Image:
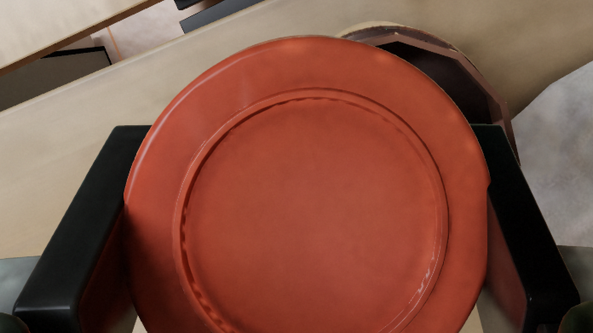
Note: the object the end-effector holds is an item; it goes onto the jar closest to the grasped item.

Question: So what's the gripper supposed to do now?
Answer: Tilt the item's tail end 7.0° left and 3.7° down in the image, pivoting on its leading end. Move the item 15.2 mm right and 2.8 mm up in the image. Then push it straight on.
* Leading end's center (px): x=309, y=196
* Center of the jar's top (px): x=393, y=160
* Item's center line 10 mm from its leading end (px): x=310, y=211
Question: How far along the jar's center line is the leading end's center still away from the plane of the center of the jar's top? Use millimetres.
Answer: Hard to tell when looking along the axis: probably 7 to 19 mm. A look from the side would help.
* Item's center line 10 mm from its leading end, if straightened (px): x=302, y=215
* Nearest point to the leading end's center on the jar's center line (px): x=396, y=180
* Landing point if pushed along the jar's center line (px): x=316, y=174
